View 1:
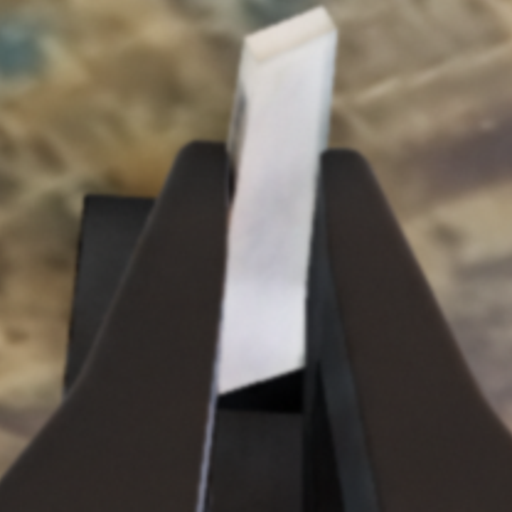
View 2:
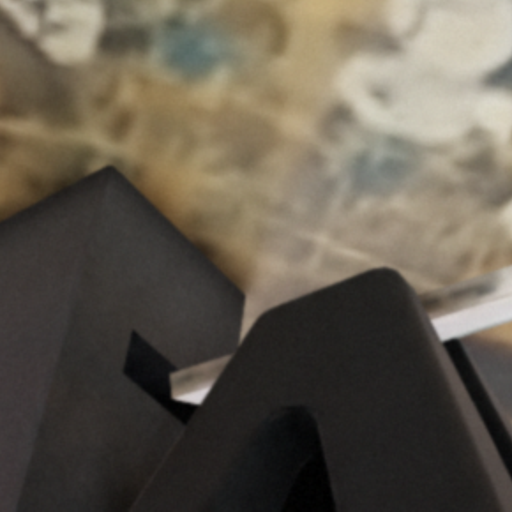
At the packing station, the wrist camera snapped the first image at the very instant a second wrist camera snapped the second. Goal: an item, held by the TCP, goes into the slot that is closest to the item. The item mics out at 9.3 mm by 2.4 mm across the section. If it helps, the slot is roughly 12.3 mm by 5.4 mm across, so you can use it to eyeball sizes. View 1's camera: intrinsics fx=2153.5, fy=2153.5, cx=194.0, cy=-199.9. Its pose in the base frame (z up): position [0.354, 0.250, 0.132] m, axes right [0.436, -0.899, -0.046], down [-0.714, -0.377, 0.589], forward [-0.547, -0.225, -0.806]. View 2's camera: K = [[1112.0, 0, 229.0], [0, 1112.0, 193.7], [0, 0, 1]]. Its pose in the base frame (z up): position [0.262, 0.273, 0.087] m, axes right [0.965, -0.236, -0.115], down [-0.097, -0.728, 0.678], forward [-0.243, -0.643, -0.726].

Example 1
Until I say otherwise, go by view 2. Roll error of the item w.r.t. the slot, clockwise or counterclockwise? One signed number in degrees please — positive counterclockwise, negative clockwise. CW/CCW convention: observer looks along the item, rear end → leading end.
25
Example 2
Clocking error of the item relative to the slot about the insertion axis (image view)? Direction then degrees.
CCW 25 deg
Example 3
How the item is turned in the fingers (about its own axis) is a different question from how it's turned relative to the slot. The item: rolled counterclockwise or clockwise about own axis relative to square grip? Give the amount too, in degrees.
Counterclockwise, 24°
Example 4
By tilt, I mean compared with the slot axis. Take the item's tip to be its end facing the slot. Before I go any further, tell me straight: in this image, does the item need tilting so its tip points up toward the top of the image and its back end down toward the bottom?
No
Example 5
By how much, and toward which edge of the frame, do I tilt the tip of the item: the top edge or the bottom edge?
2° toward the bottom edge
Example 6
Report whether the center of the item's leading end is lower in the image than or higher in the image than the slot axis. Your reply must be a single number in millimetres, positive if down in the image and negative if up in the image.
2.0
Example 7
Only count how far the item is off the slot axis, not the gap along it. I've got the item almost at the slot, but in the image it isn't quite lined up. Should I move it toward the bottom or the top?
top
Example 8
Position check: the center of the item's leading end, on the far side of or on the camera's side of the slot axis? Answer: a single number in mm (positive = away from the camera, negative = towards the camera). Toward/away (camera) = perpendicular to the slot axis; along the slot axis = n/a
-1.3
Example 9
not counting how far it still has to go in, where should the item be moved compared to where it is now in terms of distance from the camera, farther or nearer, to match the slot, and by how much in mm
farther, 1.3 mm
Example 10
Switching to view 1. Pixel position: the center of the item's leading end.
[248, 372]
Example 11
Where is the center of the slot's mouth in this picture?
[239, 383]
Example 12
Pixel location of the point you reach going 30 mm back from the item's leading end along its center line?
[280, 106]
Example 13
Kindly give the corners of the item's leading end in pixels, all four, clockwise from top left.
[188, 376], [296, 344], [308, 367], [199, 401]
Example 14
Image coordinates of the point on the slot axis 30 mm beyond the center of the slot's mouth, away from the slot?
[263, 115]
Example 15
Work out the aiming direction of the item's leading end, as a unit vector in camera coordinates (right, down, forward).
[-0.06, 0.78, 0.62]
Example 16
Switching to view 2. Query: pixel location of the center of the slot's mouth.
[167, 384]
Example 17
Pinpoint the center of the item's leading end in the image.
[201, 393]
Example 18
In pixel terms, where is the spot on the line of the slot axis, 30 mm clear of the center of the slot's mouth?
[432, 282]
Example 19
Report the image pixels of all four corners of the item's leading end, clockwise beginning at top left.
[169, 373], [228, 389], [231, 412], [172, 398]
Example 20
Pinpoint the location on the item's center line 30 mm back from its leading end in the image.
[484, 301]
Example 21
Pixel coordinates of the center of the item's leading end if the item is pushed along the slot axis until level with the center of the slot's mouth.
[167, 406]
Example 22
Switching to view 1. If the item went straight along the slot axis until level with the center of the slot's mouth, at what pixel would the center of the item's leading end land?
[245, 407]
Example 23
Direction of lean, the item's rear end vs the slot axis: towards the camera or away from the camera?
Towards
